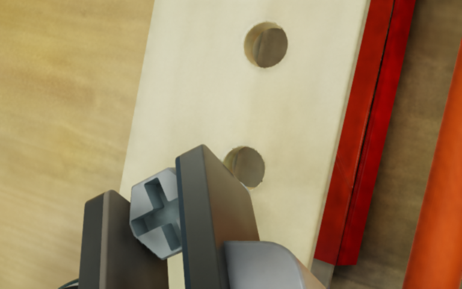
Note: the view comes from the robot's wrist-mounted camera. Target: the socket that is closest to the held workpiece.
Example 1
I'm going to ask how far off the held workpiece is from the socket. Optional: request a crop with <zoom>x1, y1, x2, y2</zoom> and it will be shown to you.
<zoom>160, 129, 320, 289</zoom>
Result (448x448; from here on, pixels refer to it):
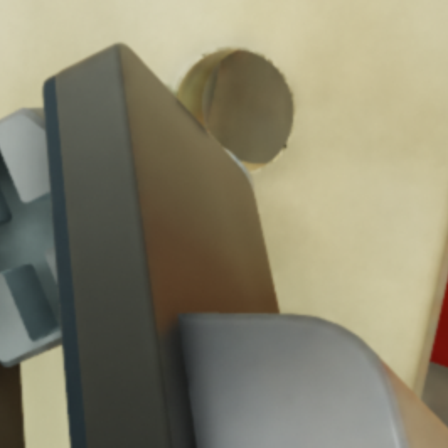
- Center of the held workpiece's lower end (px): [224, 188]

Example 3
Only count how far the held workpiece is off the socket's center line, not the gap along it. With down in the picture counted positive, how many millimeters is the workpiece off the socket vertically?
8 mm

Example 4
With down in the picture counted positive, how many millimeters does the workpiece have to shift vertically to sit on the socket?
-8 mm
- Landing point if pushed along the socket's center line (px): [244, 180]

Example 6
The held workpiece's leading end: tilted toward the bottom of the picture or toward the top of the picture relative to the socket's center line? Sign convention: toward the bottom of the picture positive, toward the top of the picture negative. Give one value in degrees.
3

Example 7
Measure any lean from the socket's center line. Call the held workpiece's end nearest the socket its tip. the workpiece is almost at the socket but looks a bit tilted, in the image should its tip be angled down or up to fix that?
its tip should be angled up.
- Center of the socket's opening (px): [232, 111]
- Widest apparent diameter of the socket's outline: 125 px
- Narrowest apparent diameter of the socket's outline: 118 px
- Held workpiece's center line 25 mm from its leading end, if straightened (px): [143, 222]
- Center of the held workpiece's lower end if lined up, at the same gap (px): [212, 116]
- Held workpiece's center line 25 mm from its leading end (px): [140, 208]
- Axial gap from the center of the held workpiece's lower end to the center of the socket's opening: 8 mm
